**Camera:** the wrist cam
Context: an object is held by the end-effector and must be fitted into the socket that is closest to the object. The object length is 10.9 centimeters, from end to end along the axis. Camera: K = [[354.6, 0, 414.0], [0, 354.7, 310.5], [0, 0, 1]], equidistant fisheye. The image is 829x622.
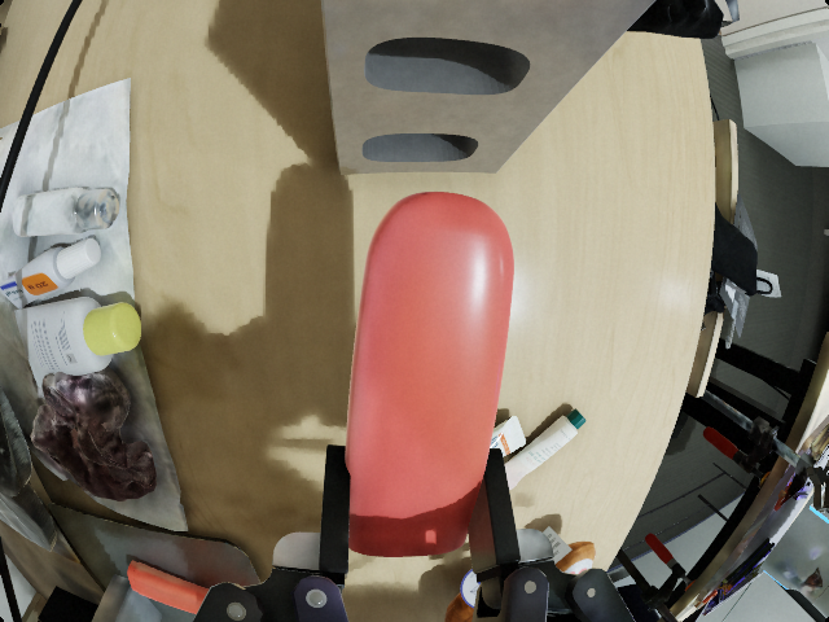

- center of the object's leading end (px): (448, 192)
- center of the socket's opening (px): (448, 68)
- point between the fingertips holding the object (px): (412, 457)
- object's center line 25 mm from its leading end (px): (436, 299)
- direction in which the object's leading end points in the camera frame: [0.10, -0.96, -0.28]

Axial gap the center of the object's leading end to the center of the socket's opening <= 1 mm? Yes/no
no
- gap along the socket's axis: 31.6 mm
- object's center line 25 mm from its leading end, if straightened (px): (459, 303)
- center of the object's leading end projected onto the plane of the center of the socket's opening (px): (434, 83)

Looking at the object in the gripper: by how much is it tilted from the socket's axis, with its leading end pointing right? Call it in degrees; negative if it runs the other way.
13

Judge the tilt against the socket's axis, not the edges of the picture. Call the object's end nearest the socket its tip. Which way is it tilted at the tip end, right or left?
right

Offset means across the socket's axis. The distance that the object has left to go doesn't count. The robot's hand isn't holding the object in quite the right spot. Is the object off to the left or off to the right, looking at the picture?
It's off to the left.

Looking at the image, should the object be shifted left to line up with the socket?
No

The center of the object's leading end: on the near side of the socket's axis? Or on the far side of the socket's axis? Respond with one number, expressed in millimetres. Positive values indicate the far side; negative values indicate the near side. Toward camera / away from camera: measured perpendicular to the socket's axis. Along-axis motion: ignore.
5.4

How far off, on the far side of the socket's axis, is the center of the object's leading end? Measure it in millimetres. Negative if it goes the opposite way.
5.4

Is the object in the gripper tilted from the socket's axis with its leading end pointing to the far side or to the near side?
near side
